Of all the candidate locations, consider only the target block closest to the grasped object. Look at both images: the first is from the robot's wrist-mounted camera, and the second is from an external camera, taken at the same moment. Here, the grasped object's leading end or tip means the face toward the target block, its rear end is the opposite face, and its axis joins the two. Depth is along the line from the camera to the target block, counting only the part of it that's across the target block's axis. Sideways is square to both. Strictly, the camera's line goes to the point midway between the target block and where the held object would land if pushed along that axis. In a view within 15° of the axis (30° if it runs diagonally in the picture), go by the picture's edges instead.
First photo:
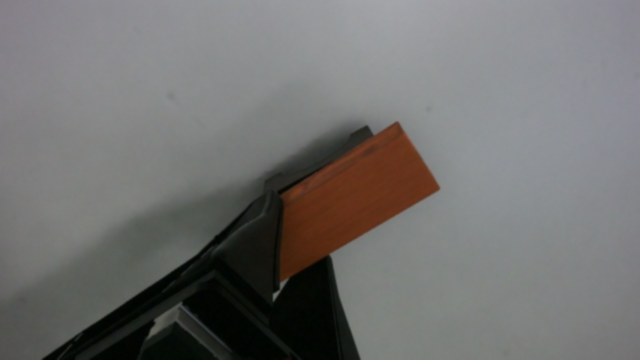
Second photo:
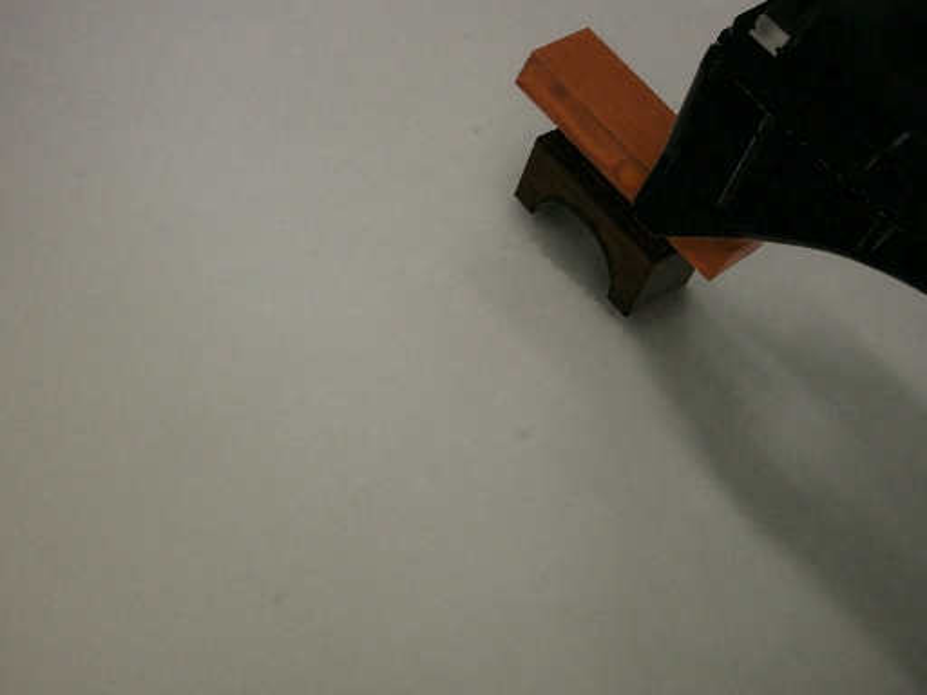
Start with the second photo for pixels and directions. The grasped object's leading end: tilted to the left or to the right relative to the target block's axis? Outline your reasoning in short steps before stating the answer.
Leading end at (635, 166)
10 mm back along its center line: (650, 144)
If it were straight, that would be at (646, 144)
The difference has a component of 4.3 px to the right
At about 3.25 px/mm, that's 4.3 / 3.25 = 1.3 mm
Its rear end leans asin(1.3 / 10) = 7° that way, so its leading end points to the left
Answer: left
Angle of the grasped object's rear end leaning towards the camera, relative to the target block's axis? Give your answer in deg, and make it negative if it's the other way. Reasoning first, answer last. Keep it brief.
If it were straight, the grasped object would be seen about 47° from end-on
It's seen about 52° from end-on
Its rear end leans 52 - 47 = 5° further from the camera, so its leading end points nearer to the camera
Answer: -5
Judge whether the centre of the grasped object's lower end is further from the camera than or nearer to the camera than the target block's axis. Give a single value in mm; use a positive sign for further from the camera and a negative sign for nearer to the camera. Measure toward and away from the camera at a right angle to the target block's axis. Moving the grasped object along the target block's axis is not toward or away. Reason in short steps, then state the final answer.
The second photo: leading end at (635, 166), target block at (627, 182)
The first photo: leading end at (325, 202), target block at (332, 196)
Let g be the gap along the axis, d the offset away from the second photo's camera, and s the offset to the right in the second photo
s ≈ 0.2 mm
In the second photo it looks 5.9 mm out along the axis: 0.72 g + 0.69 d = 5.9
In the first photo it looks -3.3 mm across the axis (right is positive): 0.74 d - 0.67 s = -3.3
Solving: g = 12.3 mm, d = -4.3 mm
Answer: -4.3
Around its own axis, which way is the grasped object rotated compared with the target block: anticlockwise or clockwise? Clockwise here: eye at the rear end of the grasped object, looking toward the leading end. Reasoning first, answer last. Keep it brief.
Across its leading end, its midline runs from (541, 70) to (733, 265)
Matched to the target block, that would run from (551, 66) to (725, 270)
So it's rolled about 6° anticlockwise
Answer: anticlockwise
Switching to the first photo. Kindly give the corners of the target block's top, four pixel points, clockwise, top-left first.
(258, 200), (376, 137), (405, 193), (291, 252)
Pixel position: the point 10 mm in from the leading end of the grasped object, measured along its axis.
(327, 214)
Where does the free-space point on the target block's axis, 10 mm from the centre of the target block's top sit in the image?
(334, 205)
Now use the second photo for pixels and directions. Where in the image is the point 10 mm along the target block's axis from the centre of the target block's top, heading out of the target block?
(637, 161)
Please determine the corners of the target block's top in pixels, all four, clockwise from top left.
(534, 136), (601, 106), (720, 230), (654, 264)
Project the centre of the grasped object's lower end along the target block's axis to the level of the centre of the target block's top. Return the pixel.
(623, 191)
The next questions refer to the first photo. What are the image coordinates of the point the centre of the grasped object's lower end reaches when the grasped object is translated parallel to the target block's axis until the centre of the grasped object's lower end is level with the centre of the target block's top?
(324, 192)
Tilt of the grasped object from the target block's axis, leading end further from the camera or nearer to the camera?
nearer
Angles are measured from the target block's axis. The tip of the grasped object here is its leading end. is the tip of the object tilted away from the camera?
no
